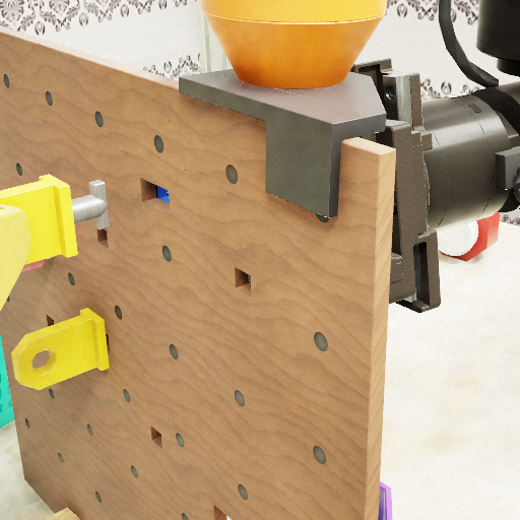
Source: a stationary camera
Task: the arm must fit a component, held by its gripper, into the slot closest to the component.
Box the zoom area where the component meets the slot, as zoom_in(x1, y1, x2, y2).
zoom_in(0, 70, 220, 290)
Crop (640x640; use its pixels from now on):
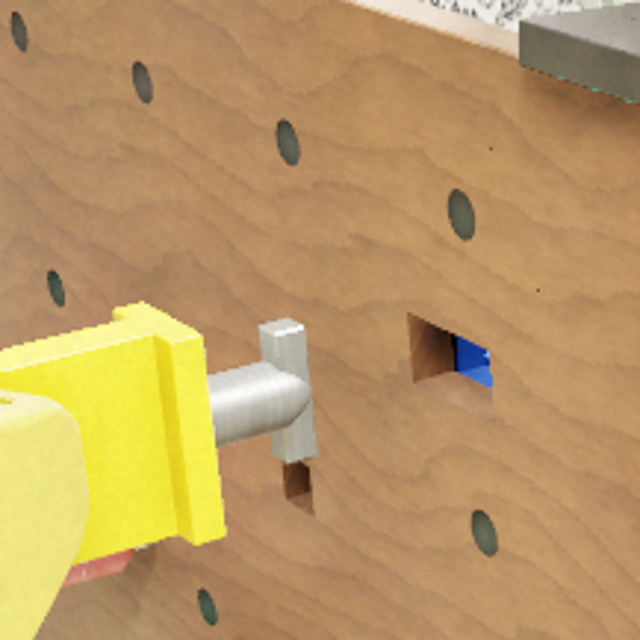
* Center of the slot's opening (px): (450, 366)
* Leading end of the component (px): (303, 387)
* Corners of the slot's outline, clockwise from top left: (407, 312), (489, 351), (494, 422), (413, 381)
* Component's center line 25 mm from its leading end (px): (100, 442)
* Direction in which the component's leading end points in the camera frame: [0.79, -0.27, 0.55]
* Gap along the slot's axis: 19.5 mm
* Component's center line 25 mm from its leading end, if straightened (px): (101, 443)
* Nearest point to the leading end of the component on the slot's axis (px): (306, 407)
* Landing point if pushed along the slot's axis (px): (448, 347)
